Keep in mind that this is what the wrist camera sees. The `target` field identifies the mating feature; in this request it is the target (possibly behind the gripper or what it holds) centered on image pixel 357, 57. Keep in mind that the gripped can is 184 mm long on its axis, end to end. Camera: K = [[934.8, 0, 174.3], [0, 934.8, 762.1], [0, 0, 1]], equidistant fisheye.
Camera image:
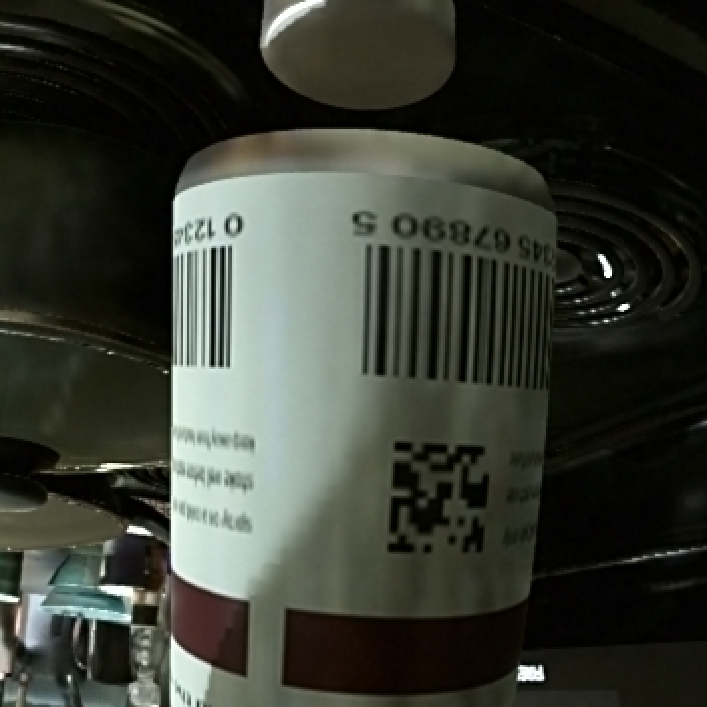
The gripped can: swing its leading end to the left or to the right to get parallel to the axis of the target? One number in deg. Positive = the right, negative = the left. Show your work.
Leading end at (366, 169)
50 mm back along its center line: (354, 509)
If it were straight, that would be at (345, 502)
The difference has a component of 11.1 px to the right
At about 7.41 px/mm, that's 11.1 / 7.41 = 1.5 mm
Its back end leans asin(1.5 / 50) = 2° that way, so its leading end points to the left
=> 2

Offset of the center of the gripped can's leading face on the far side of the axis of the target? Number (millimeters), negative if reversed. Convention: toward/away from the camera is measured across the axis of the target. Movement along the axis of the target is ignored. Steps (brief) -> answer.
Leading end at (366, 169), target at (357, 57)
Gap along the axis ≈ 11.6 mm
Pushed straight on, it lands at (368, 107)
Its miss has a component of 48.9 px further from the camera
Scale that way ≈ 4.25 px/mm
Offset = 48.9 / 4.25 = 11.5 mm
=> 11.5

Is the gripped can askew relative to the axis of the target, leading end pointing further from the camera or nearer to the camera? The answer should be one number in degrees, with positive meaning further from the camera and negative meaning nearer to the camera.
-23
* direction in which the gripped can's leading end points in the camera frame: [0.01, -0.91, -0.42]
